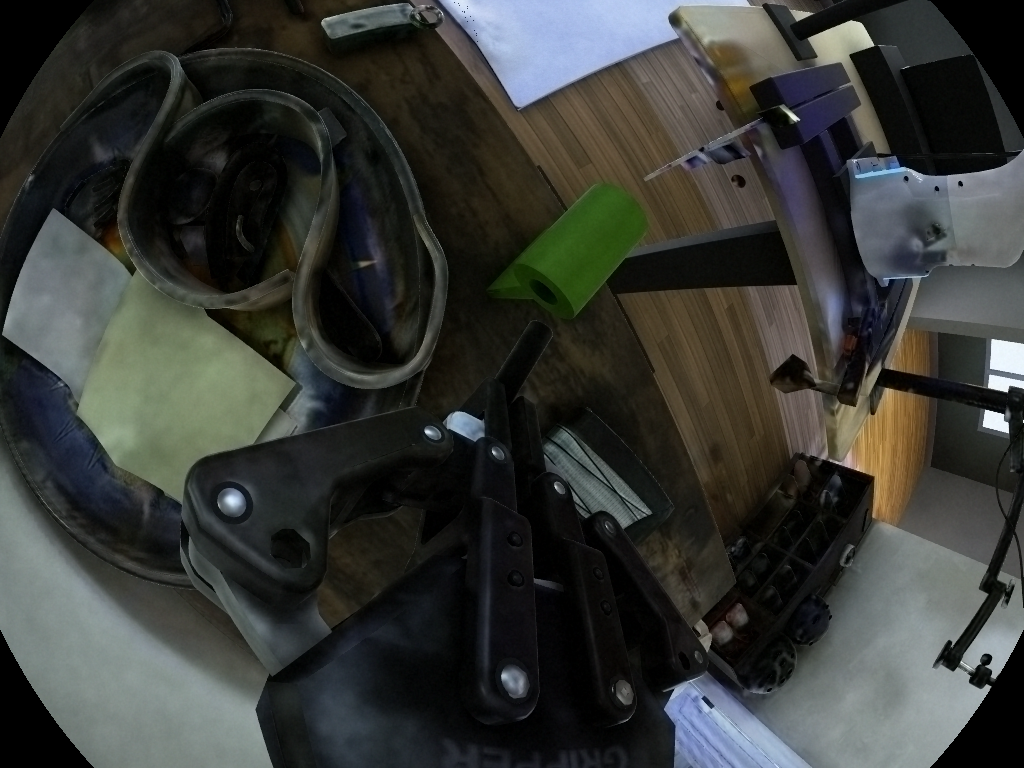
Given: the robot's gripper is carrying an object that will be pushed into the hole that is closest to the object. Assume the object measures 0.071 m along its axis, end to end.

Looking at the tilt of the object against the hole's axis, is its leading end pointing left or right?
left
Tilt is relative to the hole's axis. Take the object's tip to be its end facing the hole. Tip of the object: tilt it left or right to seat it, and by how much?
Right by 9°
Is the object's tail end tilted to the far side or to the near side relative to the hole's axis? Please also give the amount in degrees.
far side, 1°
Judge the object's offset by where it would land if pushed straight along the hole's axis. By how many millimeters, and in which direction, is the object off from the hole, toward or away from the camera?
3.7 mm toward the camera
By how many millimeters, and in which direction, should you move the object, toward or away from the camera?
3.7 mm away from the camera
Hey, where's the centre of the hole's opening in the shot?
(542, 292)
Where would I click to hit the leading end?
(543, 325)
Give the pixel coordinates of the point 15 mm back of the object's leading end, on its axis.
(522, 359)
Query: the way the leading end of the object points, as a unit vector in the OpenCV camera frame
[0.53, -0.85, 0.07]
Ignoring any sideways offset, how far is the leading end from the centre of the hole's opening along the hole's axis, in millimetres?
11.2 mm
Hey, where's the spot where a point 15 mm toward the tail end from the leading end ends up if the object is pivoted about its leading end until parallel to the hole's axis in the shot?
(517, 355)
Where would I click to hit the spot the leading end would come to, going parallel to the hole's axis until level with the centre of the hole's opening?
(561, 304)
